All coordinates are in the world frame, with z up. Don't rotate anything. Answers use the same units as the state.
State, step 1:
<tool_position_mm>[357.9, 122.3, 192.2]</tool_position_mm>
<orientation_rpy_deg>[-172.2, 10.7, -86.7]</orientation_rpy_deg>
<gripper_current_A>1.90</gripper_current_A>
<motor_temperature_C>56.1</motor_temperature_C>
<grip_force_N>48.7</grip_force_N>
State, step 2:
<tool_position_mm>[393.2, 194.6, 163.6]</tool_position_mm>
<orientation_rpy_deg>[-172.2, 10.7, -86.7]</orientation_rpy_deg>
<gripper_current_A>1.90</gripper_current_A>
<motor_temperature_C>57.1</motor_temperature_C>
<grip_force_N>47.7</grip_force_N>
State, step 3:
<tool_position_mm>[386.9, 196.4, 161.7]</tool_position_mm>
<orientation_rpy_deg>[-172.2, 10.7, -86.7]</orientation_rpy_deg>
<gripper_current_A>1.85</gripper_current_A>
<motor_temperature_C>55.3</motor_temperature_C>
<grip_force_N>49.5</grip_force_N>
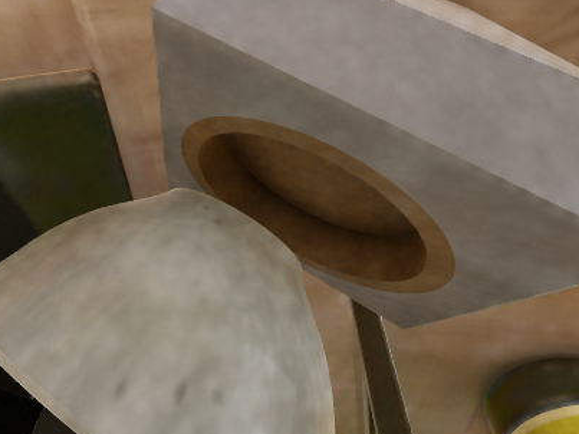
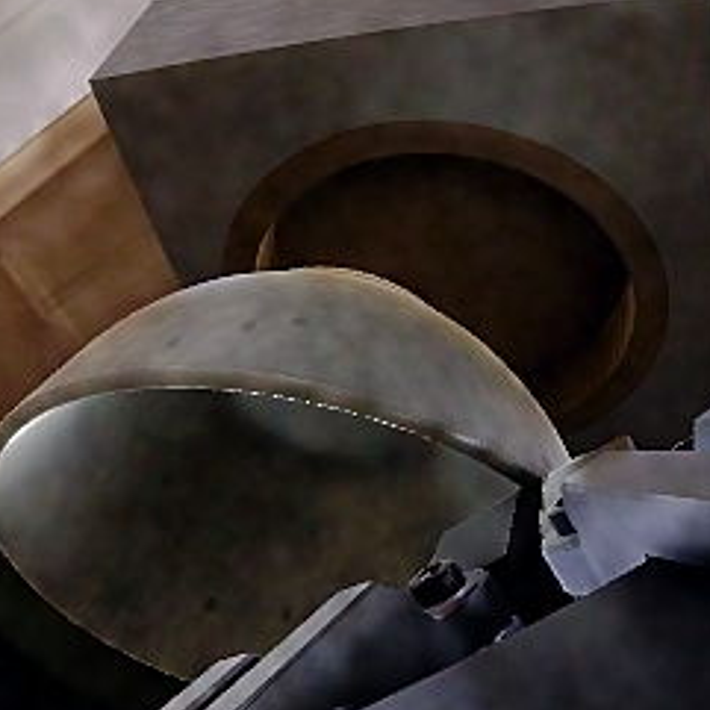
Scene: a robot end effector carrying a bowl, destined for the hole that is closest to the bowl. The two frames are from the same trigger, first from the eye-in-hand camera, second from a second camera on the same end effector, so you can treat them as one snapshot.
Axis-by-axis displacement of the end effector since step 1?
[29.0, 74.1, -30.5]
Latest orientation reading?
[-172.2, 10.7, -86.7]
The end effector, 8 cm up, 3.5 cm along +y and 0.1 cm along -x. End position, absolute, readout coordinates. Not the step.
[385.9, 231.4, 241.7]
